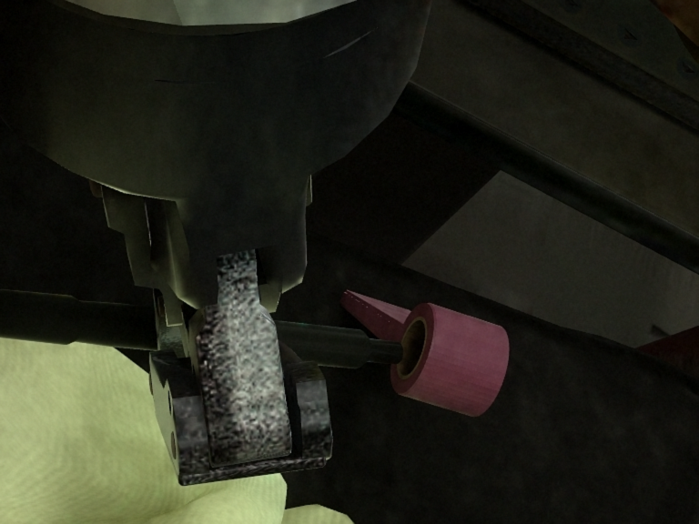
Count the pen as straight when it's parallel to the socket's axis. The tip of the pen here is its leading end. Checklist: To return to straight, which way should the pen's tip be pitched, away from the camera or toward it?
The tip should be pitched 19° toward the camera.
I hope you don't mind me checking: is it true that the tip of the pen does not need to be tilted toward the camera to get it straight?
No
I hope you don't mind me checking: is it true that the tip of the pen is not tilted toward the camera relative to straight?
Yes
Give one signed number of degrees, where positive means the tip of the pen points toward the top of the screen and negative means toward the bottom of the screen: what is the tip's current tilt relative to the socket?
9
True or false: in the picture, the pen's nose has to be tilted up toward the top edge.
False
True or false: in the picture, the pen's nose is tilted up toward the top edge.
True
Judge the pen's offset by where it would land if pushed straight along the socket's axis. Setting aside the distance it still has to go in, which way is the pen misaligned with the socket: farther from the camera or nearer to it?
Farther
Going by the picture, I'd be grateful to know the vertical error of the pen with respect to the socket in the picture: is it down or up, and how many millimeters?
Down, 2.5 mm
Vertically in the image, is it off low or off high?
Low
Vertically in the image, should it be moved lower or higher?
Higher
